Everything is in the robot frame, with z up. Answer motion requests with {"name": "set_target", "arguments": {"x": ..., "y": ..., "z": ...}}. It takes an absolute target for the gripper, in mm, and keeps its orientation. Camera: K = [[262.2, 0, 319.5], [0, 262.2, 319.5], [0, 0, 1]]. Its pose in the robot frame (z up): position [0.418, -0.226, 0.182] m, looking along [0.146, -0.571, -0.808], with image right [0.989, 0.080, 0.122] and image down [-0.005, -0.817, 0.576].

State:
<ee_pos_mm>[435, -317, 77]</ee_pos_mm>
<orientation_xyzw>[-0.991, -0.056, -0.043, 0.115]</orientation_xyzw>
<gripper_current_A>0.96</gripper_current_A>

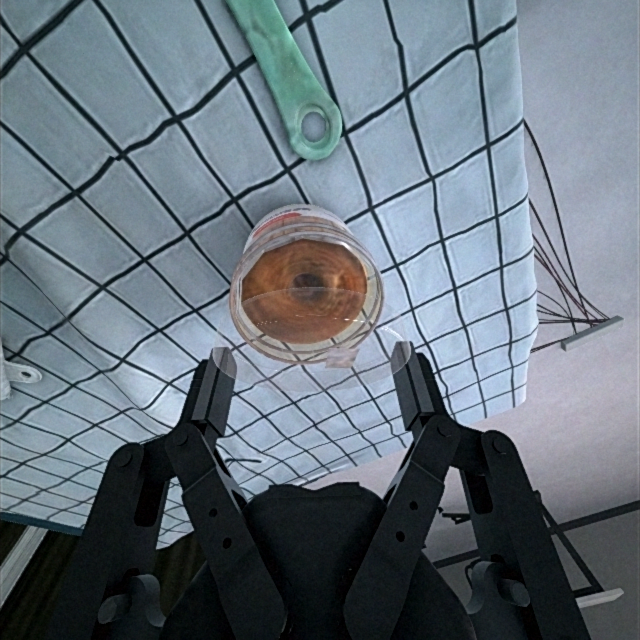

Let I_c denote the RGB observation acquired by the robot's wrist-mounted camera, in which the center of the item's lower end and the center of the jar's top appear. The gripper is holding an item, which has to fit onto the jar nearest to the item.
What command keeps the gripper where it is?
{"name": "set_target", "arguments": {"x": 435, "y": -317, "z": 77}}

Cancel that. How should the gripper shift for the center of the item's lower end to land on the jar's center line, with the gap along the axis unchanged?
{"name": "set_target", "arguments": {"x": 435, "y": -313, "z": 77}}
